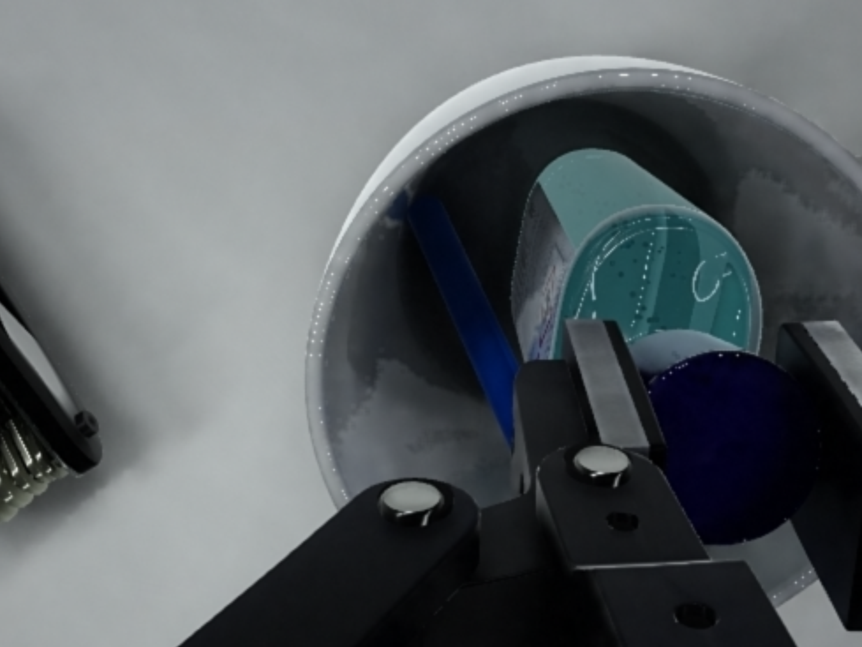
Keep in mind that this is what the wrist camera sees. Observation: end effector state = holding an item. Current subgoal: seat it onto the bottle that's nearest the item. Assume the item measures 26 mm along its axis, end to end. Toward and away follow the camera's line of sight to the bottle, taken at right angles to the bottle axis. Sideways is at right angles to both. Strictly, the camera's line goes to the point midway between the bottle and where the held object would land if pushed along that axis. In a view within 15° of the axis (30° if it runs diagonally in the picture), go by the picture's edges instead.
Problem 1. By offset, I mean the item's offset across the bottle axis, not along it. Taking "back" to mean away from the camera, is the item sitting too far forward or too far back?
too far forward
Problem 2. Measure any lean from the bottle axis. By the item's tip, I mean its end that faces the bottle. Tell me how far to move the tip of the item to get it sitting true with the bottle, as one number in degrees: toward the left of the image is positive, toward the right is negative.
-5.1°
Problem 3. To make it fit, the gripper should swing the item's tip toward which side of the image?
Right
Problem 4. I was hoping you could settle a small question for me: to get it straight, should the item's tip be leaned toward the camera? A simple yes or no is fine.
Yes
